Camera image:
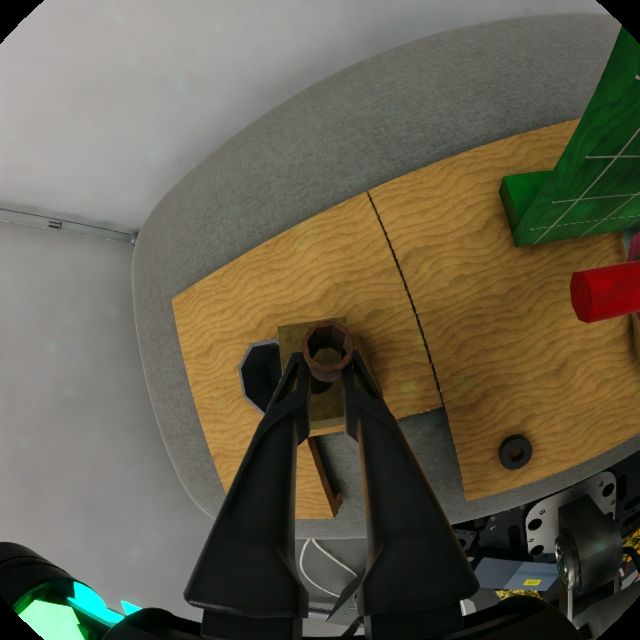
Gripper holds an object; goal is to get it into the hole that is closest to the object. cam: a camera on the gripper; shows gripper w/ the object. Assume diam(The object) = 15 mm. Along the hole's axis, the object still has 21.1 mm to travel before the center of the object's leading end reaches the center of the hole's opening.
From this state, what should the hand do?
Swing the object's tail end 12° away from the camera, pivoting on its leading end. Move the object 5.0 mm left and 1.6 mm away from the camera. Then slide it straight in.
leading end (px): (327, 362)
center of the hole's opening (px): (315, 376)
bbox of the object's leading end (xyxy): [308, 344, 346, 381]
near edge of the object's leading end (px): (328, 382)
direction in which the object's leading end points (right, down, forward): [0.02, 0.31, 0.95]
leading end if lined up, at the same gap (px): (314, 359)
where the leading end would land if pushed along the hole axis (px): (327, 379)
